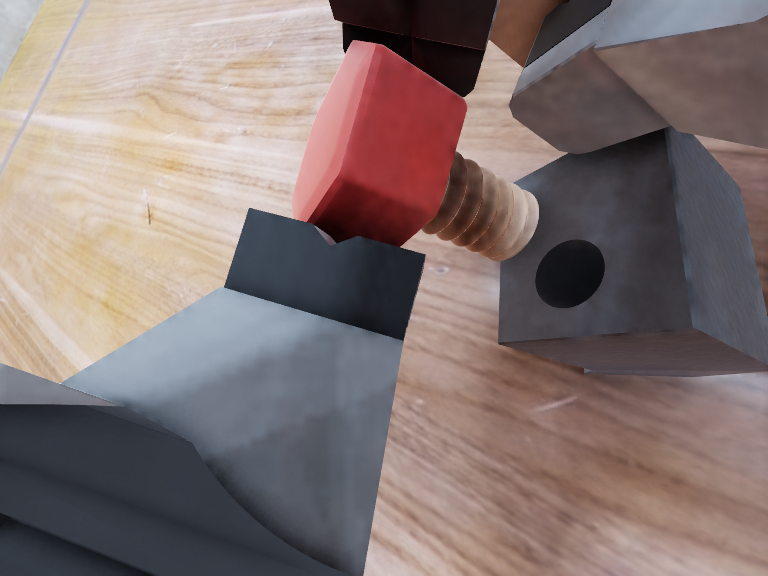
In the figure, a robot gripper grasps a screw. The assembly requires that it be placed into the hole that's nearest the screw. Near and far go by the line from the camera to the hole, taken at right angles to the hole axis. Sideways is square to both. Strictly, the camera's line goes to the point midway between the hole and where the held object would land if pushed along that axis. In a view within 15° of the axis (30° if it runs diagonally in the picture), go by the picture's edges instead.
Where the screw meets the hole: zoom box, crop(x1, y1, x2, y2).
crop(290, 30, 750, 490)
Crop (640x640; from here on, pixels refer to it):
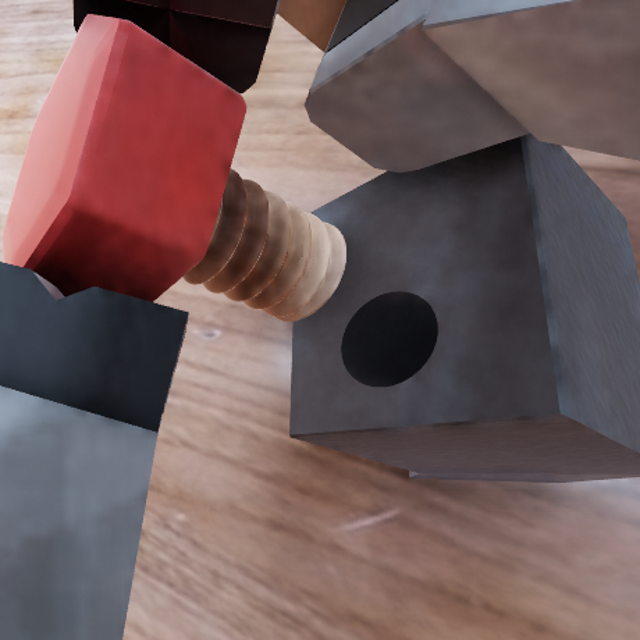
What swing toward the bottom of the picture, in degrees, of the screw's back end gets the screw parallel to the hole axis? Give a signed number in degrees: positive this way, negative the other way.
-2
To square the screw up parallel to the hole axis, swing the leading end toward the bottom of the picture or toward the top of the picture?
down
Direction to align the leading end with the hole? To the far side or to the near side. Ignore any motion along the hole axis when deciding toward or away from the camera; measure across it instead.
near side
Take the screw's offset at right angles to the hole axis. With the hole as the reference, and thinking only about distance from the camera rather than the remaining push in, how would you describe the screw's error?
Further from the camera than the target
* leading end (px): (307, 274)
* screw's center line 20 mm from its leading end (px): (171, 210)
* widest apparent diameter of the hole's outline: 106 px
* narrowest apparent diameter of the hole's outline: 86 px
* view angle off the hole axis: 37°
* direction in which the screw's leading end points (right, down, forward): [0.85, 0.25, 0.46]
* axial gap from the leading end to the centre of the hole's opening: 14.8 mm
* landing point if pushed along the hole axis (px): (380, 313)
